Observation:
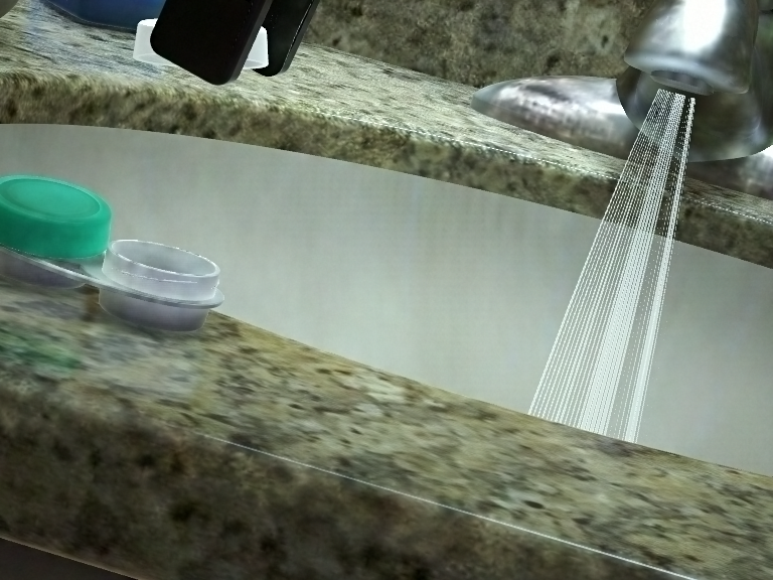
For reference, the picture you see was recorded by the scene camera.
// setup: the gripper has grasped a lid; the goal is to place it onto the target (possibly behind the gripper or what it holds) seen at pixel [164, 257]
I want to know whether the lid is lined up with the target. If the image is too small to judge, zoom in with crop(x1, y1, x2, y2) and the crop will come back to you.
crop(0, 0, 370, 370)
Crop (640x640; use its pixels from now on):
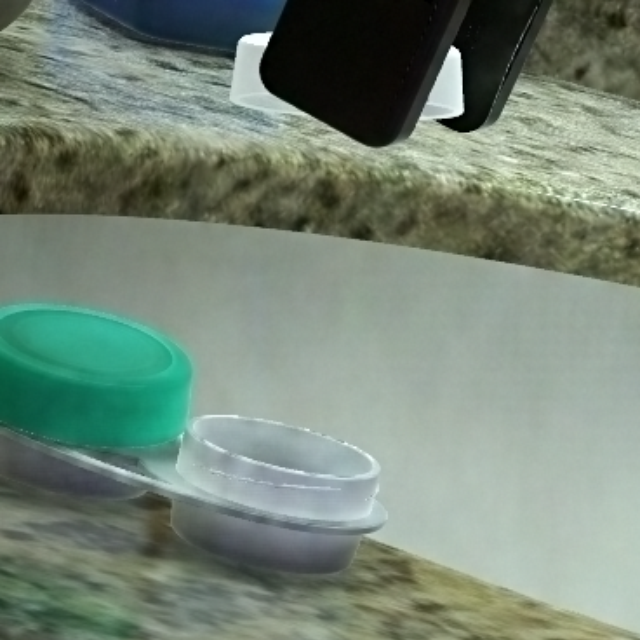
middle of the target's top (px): (283, 445)
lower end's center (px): (346, 107)
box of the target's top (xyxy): [185, 414, 381, 477]
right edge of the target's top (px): (382, 468)
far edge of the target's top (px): (288, 423)
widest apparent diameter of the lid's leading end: 234 px
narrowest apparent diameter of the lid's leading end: 23 px
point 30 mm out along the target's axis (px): (333, 231)
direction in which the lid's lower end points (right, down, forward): [-0.06, 0.98, 0.17]
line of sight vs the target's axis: 77 degrees
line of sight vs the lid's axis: 84 degrees
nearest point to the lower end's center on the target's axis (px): (357, 131)
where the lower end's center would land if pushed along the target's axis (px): (275, 415)
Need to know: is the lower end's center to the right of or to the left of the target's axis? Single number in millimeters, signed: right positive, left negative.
-2
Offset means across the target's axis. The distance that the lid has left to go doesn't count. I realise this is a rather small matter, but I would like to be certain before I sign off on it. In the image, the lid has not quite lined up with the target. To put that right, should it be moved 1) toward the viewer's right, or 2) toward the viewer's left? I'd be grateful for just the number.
1
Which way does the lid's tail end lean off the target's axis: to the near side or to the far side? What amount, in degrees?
far side, 4 degrees
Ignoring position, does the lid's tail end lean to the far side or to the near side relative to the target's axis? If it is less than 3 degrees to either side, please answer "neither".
far side
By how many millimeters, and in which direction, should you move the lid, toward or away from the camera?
17 mm toward the camera
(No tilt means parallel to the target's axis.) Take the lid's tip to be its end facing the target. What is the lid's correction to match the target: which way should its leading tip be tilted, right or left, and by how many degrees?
Left, 10 degrees
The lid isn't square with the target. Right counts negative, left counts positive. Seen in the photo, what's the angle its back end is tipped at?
10°
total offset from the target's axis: 17 mm
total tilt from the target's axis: 11 degrees
